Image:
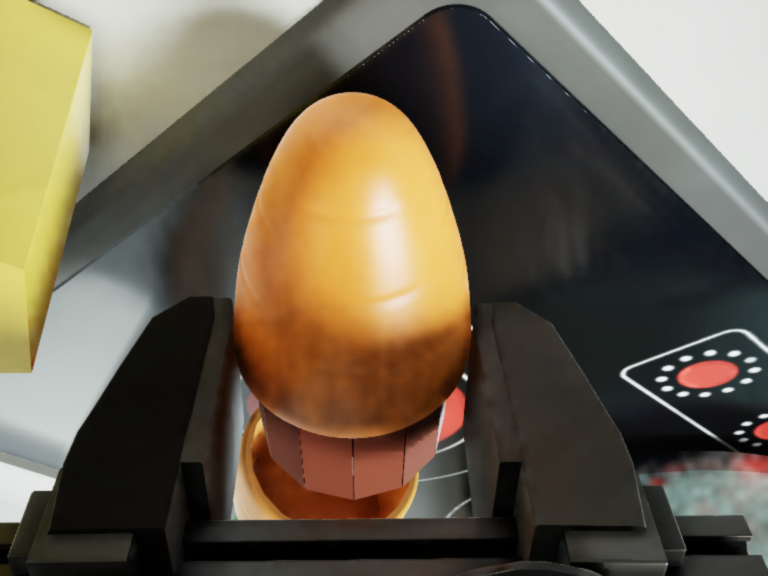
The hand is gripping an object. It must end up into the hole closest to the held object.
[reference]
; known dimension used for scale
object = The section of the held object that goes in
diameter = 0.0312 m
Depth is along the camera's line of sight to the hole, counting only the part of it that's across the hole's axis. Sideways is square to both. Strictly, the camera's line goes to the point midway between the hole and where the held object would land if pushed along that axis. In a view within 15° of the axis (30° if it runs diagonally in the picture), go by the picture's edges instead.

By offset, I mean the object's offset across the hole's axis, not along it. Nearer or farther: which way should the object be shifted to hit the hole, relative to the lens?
Farther

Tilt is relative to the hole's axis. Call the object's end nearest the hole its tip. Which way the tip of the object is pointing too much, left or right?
It points too much to the right.

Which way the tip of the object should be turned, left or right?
It should be turned to the left.
